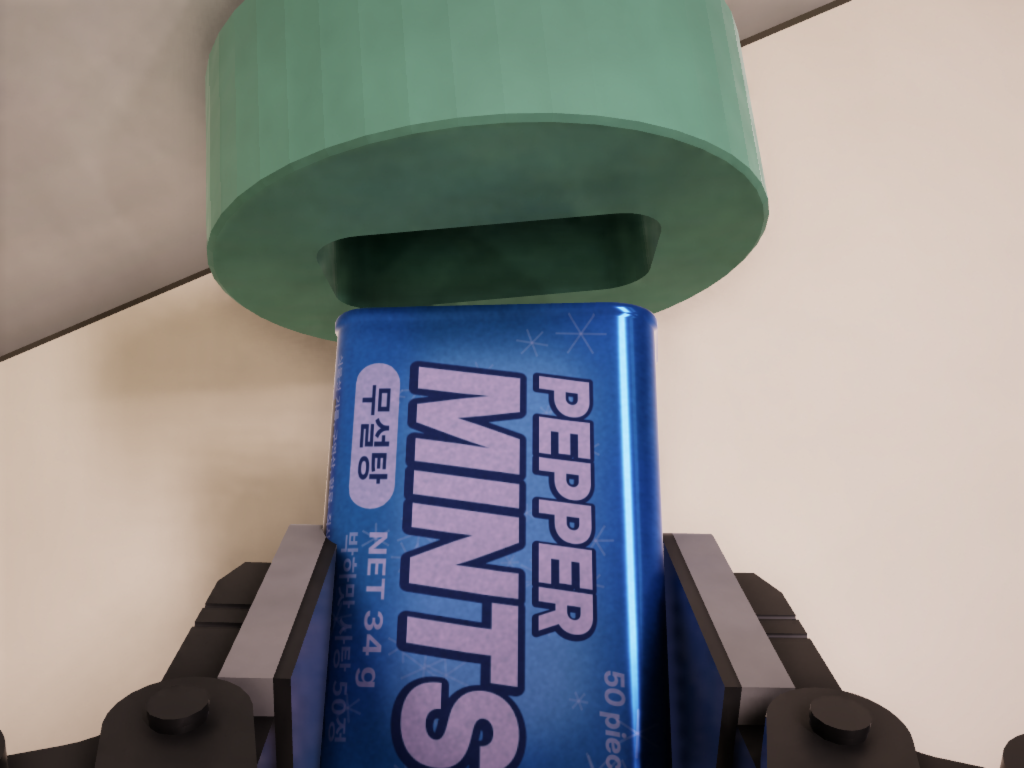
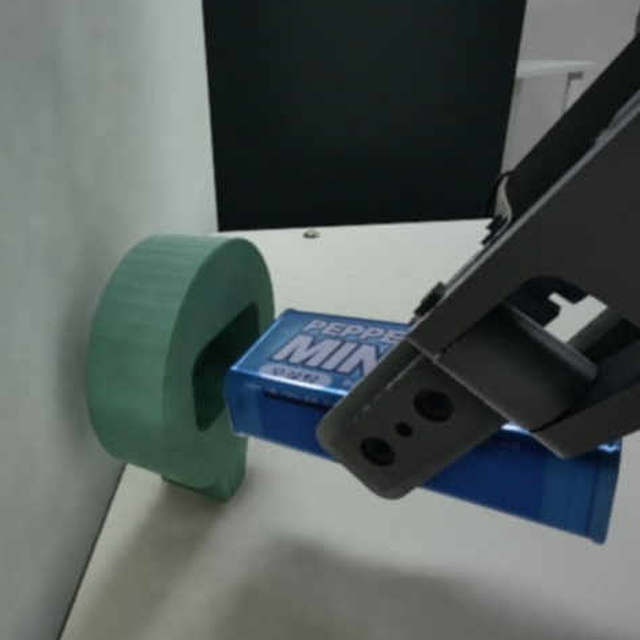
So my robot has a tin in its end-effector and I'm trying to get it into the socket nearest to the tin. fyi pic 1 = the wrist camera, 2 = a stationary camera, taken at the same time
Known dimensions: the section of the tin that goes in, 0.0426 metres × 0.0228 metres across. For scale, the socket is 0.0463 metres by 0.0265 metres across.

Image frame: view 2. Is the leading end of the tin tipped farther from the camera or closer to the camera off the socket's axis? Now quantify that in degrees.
8° farther
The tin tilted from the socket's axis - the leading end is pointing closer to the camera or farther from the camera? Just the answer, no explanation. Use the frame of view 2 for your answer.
Farther
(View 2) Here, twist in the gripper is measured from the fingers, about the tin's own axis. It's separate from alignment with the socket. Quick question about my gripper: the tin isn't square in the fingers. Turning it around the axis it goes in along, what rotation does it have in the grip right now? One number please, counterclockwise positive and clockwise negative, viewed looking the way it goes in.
9°
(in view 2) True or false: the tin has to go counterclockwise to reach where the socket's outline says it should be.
False.
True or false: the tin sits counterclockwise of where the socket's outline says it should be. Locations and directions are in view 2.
True.
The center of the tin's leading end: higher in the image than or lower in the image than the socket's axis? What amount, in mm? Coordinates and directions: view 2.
1 mm higher
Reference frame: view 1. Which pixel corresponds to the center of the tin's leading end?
(500, 337)
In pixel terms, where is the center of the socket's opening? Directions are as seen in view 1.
(491, 265)
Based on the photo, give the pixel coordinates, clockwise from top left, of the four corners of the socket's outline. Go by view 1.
(307, 240), (669, 208), (644, 285), (343, 312)
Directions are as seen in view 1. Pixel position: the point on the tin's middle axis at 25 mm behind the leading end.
(493, 518)
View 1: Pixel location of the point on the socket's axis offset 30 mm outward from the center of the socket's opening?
(511, 476)
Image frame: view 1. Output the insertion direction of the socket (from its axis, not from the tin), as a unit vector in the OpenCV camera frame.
[-0.09, -0.96, 0.28]
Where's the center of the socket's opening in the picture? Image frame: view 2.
(230, 363)
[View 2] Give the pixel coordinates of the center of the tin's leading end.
(264, 368)
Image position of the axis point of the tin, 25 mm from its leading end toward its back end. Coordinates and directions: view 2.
(350, 386)
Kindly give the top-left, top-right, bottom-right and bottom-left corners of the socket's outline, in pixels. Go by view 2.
(190, 360), (258, 294), (260, 364), (197, 441)
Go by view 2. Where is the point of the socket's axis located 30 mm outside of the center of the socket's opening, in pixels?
(331, 384)
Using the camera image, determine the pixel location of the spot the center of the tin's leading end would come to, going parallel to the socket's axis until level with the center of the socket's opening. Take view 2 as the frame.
(230, 361)
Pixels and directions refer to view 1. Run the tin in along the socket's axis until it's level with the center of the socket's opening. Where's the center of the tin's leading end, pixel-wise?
(493, 263)
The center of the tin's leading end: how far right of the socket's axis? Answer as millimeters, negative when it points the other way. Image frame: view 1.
0
